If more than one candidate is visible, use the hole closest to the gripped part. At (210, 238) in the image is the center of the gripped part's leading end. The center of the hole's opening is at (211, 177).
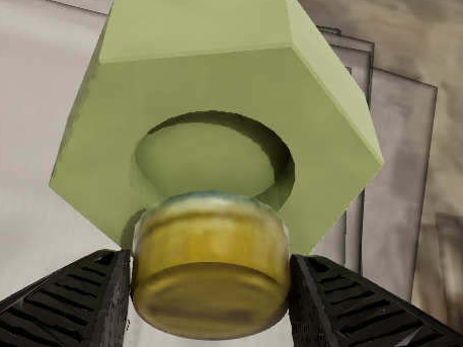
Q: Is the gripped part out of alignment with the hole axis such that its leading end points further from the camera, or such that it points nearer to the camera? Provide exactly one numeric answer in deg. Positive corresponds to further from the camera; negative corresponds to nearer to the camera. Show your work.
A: If it were straight, the gripped part would be seen about 48° from end-on
It's seen about 55° from end-on
Its rear end leans 55 - 48 = 7° further from the camera, so its leading end points nearer to the camera
Answer: -7
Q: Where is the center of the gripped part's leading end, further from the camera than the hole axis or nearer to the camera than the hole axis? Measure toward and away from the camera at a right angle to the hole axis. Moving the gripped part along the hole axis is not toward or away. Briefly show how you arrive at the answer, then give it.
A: Leading end at (210, 238), hole at (211, 177)
Gap along the axis ≈ 11.7 mm
Pushed straight in, it lands at (211, 194)
Its miss has a component of 17.1 px further from the camera
Scale that way ≈ 3.74 px/mm
Offset = 17.1 / 3.74 = 4.6 mm
Answer: Further
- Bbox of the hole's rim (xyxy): [127, 110, 295, 234]
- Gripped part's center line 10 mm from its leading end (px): (210, 286)
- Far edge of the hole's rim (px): (210, 234)
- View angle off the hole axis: 43°
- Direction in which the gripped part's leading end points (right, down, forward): [0.03, -0.73, 0.69]
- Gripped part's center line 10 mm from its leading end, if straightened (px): (210, 282)
